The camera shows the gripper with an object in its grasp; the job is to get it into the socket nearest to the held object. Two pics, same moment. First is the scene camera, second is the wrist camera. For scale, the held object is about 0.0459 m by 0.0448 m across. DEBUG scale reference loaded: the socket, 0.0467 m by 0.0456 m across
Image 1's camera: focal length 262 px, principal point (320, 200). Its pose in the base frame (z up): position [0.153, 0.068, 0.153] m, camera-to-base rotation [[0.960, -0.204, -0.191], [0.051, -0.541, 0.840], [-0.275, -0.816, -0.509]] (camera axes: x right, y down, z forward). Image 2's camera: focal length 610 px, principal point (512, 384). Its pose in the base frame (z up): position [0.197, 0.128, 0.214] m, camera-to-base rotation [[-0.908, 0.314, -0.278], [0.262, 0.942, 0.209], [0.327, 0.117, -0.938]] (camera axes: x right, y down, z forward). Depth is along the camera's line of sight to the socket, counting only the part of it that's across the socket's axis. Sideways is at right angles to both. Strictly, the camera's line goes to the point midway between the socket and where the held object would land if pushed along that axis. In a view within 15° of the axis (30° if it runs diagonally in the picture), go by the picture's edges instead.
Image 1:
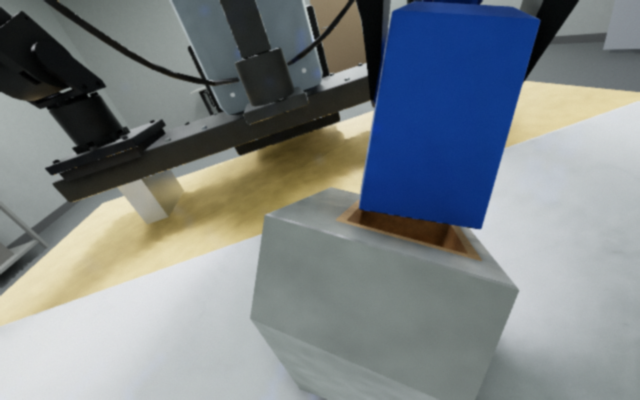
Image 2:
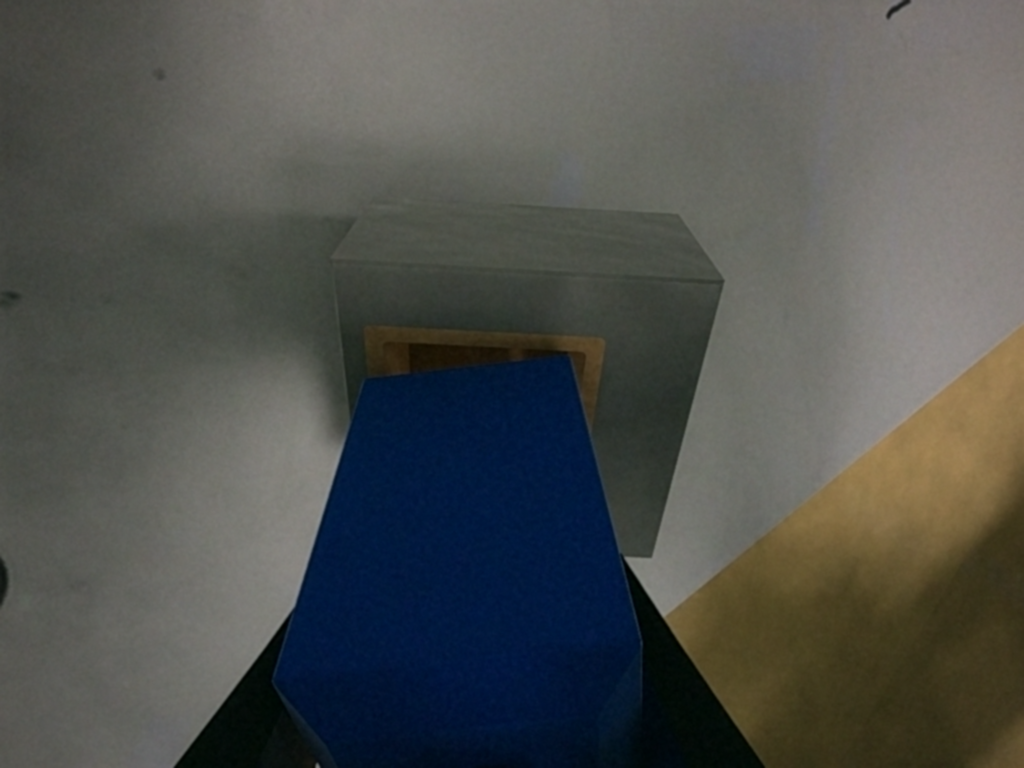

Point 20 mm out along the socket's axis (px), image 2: (477, 481)
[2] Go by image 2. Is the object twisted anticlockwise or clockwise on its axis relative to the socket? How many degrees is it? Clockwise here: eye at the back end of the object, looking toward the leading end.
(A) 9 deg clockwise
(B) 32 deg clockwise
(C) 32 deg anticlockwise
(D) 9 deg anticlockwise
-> D
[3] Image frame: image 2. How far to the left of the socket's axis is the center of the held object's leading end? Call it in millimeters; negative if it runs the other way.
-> 0
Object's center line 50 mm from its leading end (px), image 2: (479, 631)
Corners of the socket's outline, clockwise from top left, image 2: (382, 341), (586, 351), (566, 498), (392, 490)
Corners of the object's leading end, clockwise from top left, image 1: (360, 190), (446, 204), (482, 230), (358, 209)
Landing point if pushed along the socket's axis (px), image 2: (481, 426)
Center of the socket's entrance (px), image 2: (482, 426)
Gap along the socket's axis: 8 mm
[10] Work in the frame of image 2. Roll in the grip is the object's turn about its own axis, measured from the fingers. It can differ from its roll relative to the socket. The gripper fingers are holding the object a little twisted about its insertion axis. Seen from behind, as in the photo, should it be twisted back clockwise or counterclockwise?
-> Clockwise
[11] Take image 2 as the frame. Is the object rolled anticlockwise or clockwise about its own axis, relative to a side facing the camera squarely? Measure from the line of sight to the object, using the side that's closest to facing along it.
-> Anticlockwise
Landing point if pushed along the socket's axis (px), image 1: (404, 222)
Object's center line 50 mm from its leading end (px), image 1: (433, 92)
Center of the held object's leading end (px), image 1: (409, 206)
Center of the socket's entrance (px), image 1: (404, 222)
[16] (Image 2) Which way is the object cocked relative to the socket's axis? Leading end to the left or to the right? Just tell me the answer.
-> Left
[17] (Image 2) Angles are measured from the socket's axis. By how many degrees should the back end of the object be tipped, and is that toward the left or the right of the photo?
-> 3°, toward the left.
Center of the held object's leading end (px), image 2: (480, 446)
